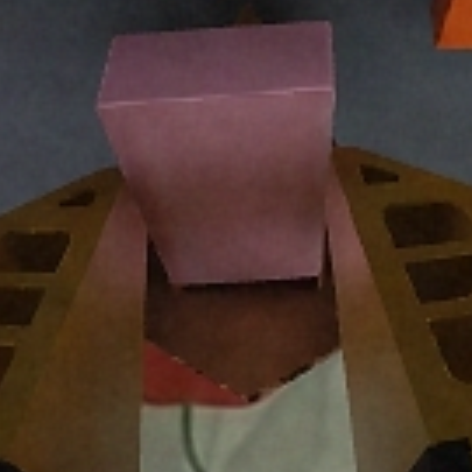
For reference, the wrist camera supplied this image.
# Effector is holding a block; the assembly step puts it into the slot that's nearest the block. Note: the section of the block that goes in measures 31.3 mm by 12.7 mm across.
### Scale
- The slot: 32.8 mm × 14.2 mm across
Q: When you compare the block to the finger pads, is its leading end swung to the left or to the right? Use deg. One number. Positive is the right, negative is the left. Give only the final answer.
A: 0
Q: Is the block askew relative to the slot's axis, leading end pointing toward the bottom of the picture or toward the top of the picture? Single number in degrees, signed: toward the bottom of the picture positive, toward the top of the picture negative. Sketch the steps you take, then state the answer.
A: Leading end at (246, 257)
50 mm back along its center line: (225, 115)
If it were straight, that would be at (232, 169)
The difference has a component of 56.1 px toward the top of the picture
At about 6.43 px/mm, that's 56.1 / 6.43 = 8.7 mm
Its tail end leans asin(8.7 / 50) = 10° that way, so its leading end points toward the bottom of the picture
Answer: 10
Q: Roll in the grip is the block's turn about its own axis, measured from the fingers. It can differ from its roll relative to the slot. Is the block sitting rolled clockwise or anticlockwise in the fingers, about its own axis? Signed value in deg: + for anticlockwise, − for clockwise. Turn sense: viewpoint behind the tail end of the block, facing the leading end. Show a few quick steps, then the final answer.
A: Across its leading end, its midline runs from (173, 260) to (320, 252)
Square in the fingers, that would run from (173, 260) to (320, 252)
So it's rolled about 0°
Answer: 0
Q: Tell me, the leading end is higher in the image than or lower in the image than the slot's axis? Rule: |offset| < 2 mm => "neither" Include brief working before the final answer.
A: Leading end at (246, 257), slot at (248, 260)
Gap along the axis ≈ 1.7 mm
Pushed straight in, it lands at (247, 259)
Its miss has a component of 1.0 px toward the top of the picture
Scale that way ≈ 4.52 px/mm
Offset = 1.0 / 4.52 = 0.2 mm
Answer: neither
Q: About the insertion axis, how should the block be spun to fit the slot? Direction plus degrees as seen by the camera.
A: CW 2°
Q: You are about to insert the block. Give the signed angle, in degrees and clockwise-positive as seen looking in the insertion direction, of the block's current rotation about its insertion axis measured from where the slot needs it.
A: -2°
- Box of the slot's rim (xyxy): [170, 226, 326, 291]
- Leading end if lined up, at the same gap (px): (248, 258)
